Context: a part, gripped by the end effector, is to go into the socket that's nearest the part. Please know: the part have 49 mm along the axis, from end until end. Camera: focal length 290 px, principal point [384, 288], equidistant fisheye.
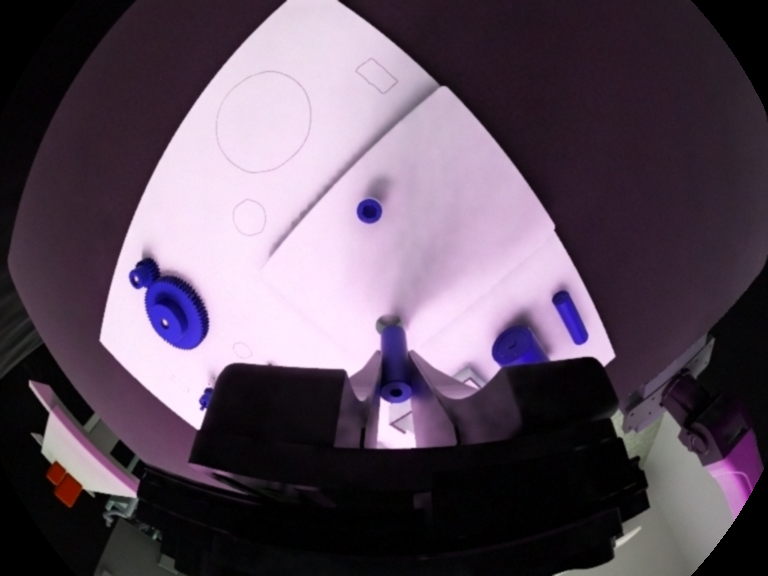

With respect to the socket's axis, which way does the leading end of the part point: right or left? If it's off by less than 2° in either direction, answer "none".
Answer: none

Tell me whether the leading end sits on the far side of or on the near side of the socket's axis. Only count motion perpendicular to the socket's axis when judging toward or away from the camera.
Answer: Far side

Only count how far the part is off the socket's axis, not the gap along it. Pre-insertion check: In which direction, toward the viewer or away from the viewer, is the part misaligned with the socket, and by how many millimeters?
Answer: Away from the viewer, 3.1 mm

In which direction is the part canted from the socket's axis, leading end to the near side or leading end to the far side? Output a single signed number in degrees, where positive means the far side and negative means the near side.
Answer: 0
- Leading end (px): [393, 335]
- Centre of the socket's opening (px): [389, 326]
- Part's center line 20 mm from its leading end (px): [394, 355]
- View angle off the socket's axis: 31°
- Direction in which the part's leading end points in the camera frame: [0.00, -0.41, 0.91]
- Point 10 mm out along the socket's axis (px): [389, 334]
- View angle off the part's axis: 34°
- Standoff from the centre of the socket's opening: 0.64 cm
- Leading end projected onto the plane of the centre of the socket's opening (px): [393, 330]
